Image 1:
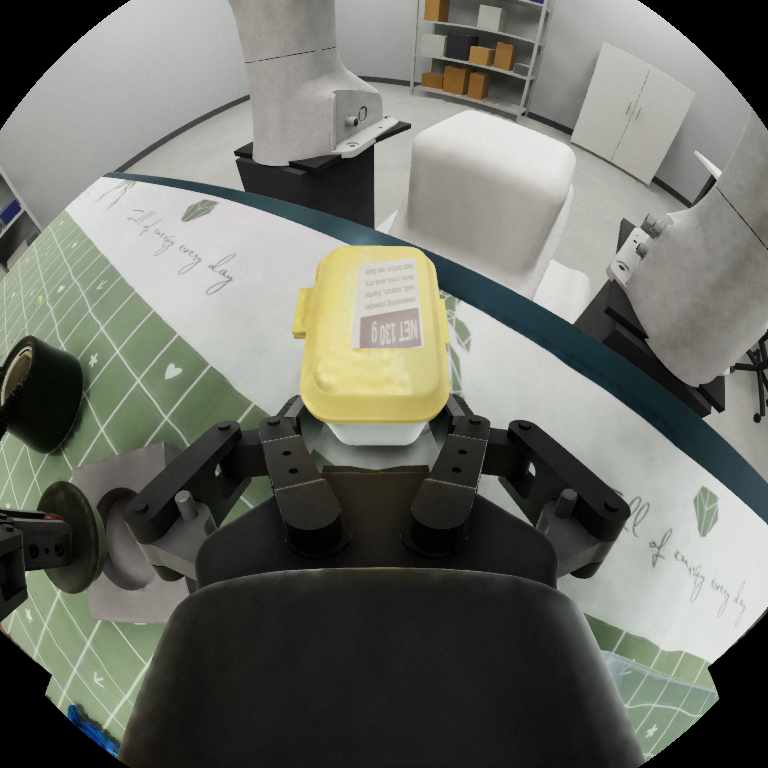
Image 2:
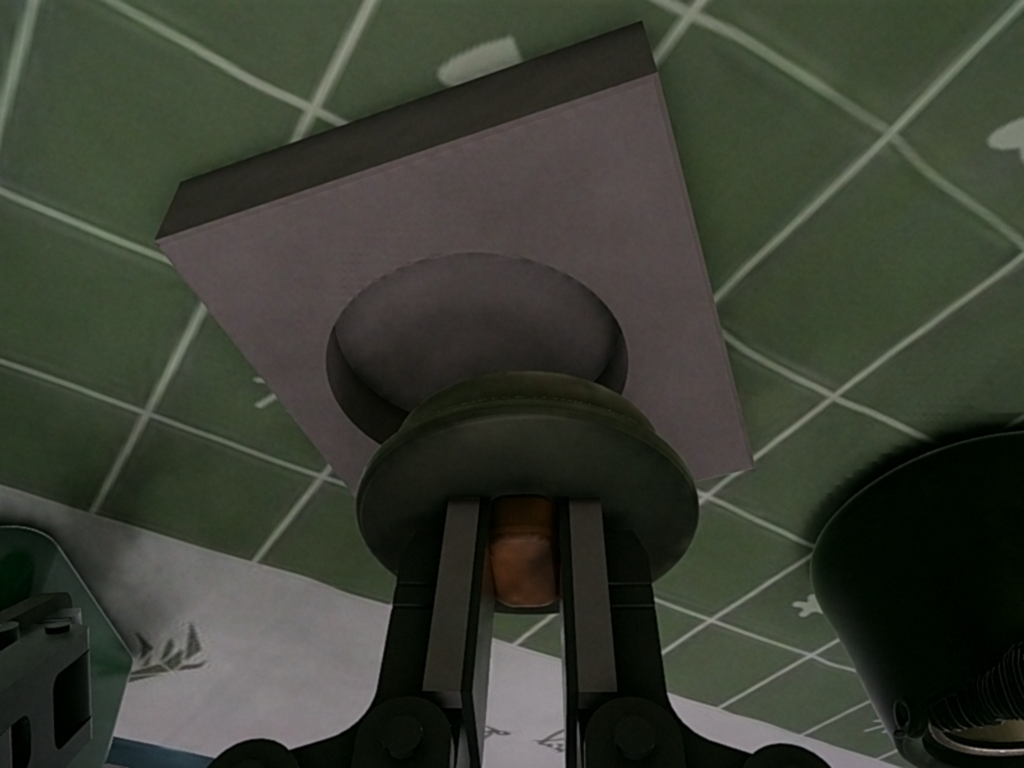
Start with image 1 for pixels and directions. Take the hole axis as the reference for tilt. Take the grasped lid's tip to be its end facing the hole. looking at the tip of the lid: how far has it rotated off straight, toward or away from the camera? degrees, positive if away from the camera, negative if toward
+2°
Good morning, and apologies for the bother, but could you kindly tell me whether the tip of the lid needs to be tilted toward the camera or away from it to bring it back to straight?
Toward
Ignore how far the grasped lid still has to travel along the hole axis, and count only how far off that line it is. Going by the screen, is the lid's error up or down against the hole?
The error is down on the screen.
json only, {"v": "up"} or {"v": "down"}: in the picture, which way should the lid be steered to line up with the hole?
{"v": "up"}
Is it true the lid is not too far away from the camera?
No
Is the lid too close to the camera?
No.
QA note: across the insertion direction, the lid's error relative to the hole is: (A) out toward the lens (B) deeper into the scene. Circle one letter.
B
